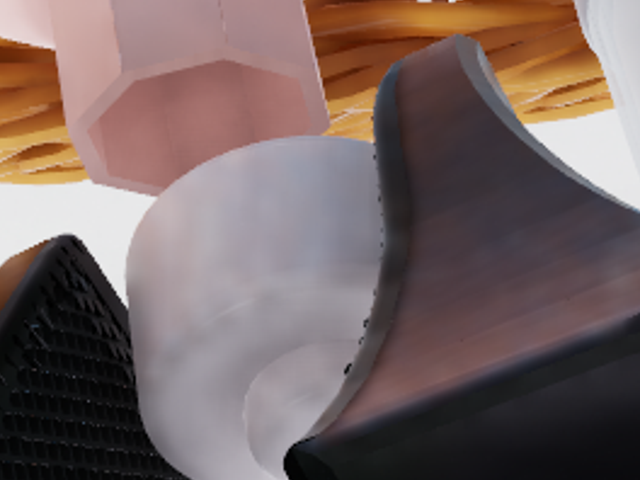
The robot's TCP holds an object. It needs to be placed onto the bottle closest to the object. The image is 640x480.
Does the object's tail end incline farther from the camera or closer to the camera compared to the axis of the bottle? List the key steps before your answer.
Leading end at (291, 250)
10 mm back along its center line: (311, 352)
If it were straight, that would be at (316, 368)
The difference has a component of 13.9 px closer to the camera
At about 6.26 px/mm, that's 13.9 / 6.26 = 2.2 mm
Its tail end leans asin(2.2 / 10) = 13° that way, so its leading end points farther from the camera
Answer: closer
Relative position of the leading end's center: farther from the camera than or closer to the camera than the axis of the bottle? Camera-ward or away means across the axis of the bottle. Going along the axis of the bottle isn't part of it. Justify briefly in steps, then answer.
Leading end at (291, 250), bottle at (199, 128)
Gap along the axis ≈ 8.3 mm
Pushed straight on, it lands at (272, 158)
Its miss has a component of 43.8 px farther from the camera
Scale that way ≈ 7.12 px/mm
Offset = 43.8 / 7.12 = 6.2 mm
Answer: farther
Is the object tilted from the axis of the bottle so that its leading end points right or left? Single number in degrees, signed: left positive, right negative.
-1
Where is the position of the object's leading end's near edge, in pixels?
(270, 130)
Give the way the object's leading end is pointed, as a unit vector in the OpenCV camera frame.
[-0.07, -0.69, 0.72]
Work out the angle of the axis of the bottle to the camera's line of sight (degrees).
57
